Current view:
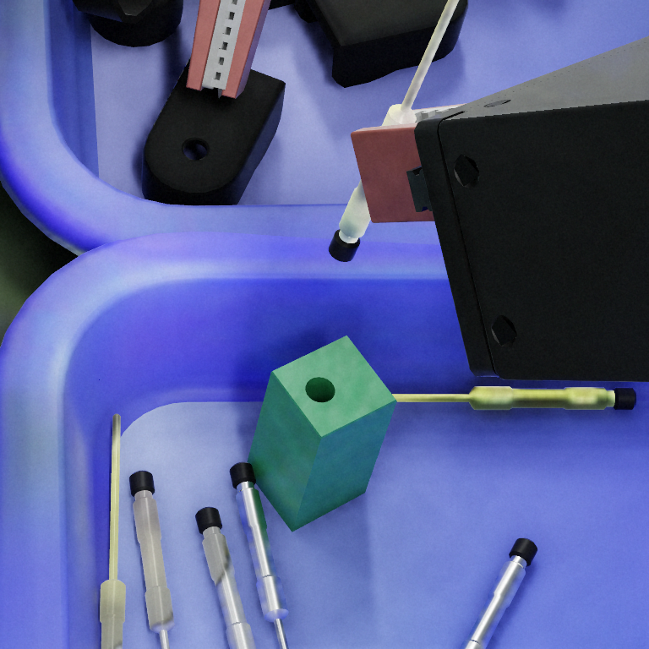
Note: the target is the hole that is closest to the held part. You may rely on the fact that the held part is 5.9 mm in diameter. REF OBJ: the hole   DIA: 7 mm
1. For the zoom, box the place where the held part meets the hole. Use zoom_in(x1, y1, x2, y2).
zoom_in(140, 200, 490, 550)
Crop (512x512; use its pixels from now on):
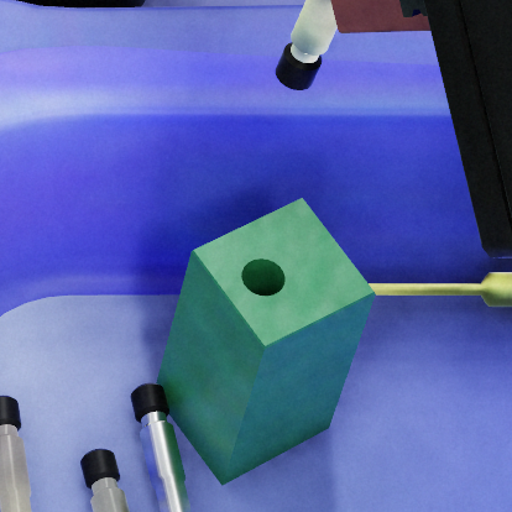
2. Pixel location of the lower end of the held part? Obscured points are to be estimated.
(292, 78)
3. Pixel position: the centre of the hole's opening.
(263, 277)
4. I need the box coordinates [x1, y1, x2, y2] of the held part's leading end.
[273, 64, 311, 93]
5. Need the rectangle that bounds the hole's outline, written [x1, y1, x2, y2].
[241, 259, 285, 295]
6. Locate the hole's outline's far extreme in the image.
(268, 259)
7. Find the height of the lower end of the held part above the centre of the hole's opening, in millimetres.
54.6
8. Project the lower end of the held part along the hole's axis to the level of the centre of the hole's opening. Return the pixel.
(234, 280)
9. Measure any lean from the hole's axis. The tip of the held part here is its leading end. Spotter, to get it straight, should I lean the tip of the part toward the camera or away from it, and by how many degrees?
Away from the camera, 10°
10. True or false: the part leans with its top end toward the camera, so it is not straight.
False
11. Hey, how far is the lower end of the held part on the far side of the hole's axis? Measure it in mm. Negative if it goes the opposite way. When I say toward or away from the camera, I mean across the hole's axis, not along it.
-2.1
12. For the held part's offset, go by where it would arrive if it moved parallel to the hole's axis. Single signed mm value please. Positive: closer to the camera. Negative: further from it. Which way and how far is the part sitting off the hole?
2.1
